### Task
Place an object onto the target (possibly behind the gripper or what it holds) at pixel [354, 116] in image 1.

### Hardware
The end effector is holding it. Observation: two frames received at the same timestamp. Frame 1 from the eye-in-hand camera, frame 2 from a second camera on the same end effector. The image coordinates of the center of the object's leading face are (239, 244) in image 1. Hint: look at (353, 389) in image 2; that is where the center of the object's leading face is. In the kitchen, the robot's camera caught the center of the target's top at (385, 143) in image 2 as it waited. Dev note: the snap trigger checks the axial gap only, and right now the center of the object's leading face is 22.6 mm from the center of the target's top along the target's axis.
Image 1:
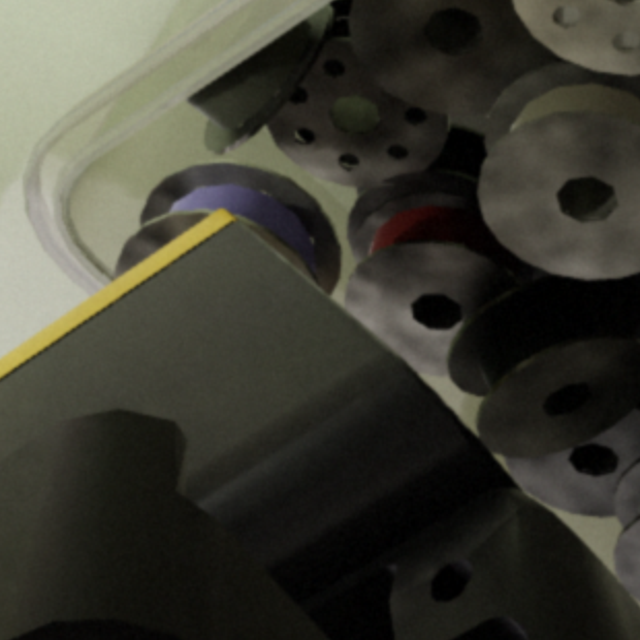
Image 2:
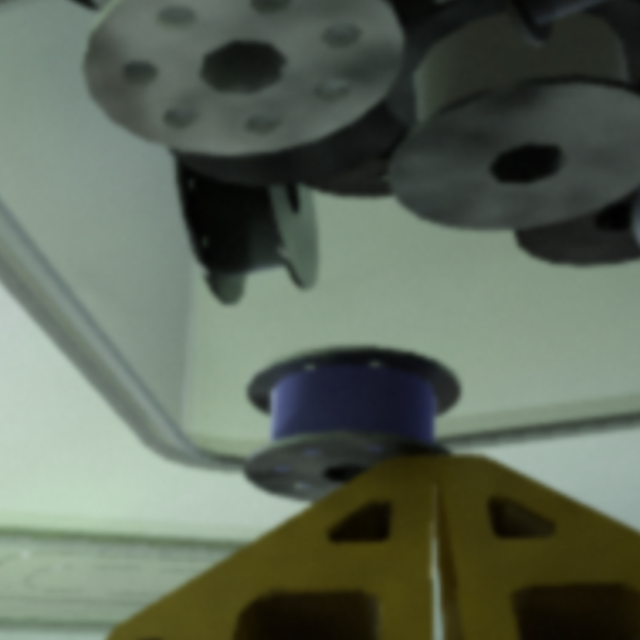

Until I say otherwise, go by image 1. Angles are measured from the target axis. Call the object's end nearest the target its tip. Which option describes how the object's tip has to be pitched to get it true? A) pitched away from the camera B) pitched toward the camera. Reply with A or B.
B
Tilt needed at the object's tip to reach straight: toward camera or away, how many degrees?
Toward, 4.3°
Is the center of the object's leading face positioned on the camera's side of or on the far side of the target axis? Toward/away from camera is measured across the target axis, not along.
far side
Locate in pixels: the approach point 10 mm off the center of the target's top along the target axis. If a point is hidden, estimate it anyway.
(341, 174)
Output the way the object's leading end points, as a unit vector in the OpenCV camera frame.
[0.26, -0.48, 0.84]
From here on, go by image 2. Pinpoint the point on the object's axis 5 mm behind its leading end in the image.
(352, 437)
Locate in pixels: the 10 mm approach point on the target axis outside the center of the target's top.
(395, 235)
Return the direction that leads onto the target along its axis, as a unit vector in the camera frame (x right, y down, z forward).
[-0.06, -0.96, 0.29]
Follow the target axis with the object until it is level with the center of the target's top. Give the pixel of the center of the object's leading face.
(334, 184)
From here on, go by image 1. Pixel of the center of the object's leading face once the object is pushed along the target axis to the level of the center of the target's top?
(279, 106)
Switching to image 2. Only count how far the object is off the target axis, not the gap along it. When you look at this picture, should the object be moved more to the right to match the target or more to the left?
right
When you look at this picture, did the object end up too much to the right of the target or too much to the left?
left
